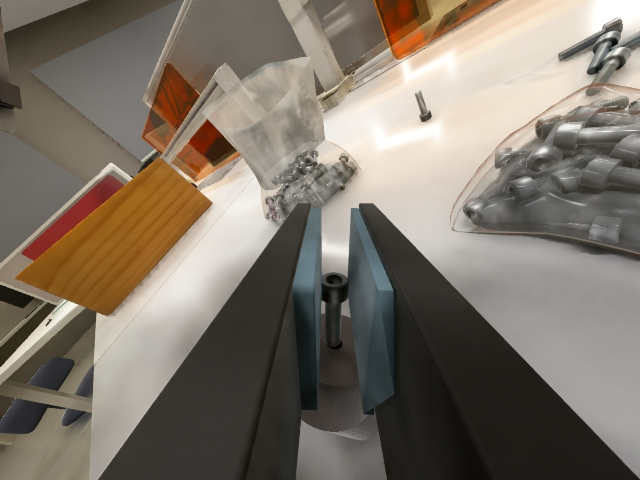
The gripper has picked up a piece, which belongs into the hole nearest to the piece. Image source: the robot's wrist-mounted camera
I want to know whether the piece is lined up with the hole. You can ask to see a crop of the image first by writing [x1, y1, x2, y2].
[250, 260, 390, 400]
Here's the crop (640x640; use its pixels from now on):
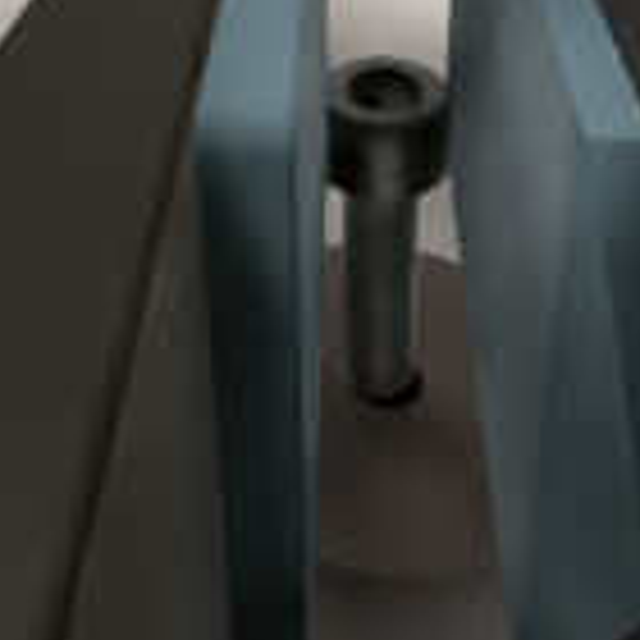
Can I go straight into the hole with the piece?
Not yet. Swing the piece's rear end 4° to the right and 5° away from the viewer, pivoting on its leading end. Move the piece 0.6 mm to the right and 2.2 mm away from the viewer. Then slide it straight in.
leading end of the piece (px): x=377, y=371
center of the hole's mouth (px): x=384, y=378
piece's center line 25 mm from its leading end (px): x=382, y=100
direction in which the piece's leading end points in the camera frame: [0.01, 0.92, 0.39]
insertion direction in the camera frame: [-0.08, 0.94, 0.32]
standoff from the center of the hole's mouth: 2.6 mm
